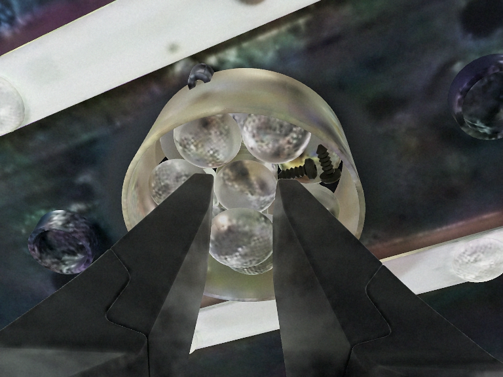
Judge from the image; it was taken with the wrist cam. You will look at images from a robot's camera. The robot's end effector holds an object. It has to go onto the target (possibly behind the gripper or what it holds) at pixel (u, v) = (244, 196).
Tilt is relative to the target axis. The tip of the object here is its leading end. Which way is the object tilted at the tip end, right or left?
Left

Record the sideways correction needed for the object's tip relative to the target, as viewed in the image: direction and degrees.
Right, 3°

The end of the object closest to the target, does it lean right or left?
It leans left.
